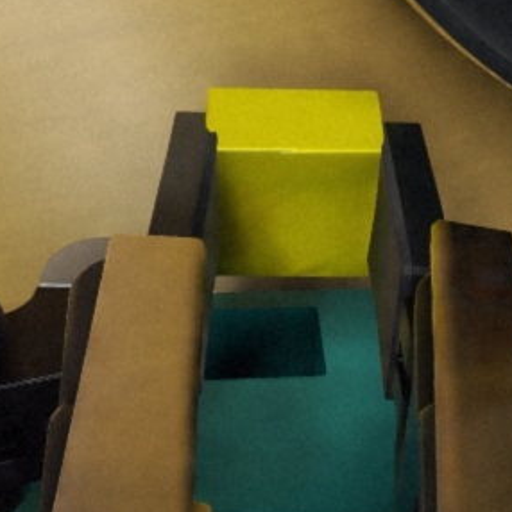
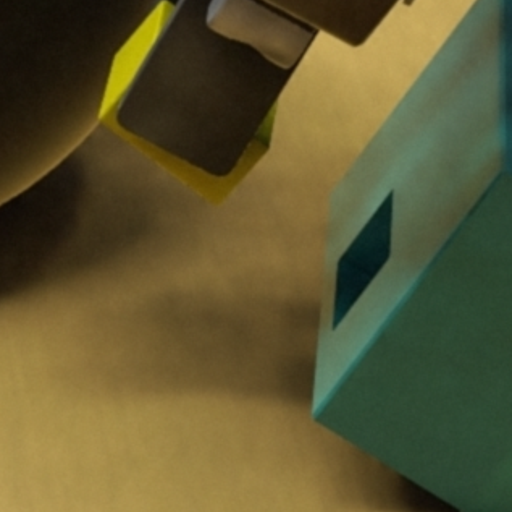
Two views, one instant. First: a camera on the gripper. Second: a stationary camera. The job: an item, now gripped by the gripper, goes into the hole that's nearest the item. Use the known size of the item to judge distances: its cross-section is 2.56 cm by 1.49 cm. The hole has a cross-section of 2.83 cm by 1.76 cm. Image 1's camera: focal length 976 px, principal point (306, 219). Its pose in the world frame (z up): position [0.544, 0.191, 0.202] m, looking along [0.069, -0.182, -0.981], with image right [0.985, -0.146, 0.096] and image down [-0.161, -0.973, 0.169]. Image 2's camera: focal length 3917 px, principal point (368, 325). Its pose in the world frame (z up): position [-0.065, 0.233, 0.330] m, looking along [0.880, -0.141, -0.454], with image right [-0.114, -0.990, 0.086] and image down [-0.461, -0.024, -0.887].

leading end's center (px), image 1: (287, 244)
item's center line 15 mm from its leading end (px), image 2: (181, 95)
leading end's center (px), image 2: (250, 145)
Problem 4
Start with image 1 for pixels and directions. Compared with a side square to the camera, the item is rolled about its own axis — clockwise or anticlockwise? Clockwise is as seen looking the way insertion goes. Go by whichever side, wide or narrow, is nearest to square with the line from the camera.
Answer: anticlockwise
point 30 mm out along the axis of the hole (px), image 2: (219, 169)
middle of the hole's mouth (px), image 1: (245, 342)
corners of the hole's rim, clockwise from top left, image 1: (167, 310), (317, 306), (327, 375), (165, 381)
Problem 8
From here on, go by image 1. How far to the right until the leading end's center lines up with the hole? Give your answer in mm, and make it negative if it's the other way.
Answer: -7
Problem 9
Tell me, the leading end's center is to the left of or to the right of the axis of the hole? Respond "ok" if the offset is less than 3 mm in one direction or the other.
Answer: right
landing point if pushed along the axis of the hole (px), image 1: (283, 357)
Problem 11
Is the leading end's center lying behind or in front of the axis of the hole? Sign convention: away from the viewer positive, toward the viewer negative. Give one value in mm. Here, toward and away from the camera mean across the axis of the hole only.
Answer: -3
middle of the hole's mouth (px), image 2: (363, 259)
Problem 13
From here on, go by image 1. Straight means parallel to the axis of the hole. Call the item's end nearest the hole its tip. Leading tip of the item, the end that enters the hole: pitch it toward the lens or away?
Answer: Toward the lens
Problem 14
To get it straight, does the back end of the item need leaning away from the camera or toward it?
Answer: Away from the camera
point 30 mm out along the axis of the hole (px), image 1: (245, 214)
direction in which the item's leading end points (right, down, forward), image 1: [-0.05, 0.72, 0.69]
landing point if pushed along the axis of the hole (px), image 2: (377, 225)
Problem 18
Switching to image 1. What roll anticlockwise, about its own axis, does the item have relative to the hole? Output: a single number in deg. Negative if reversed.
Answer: -3
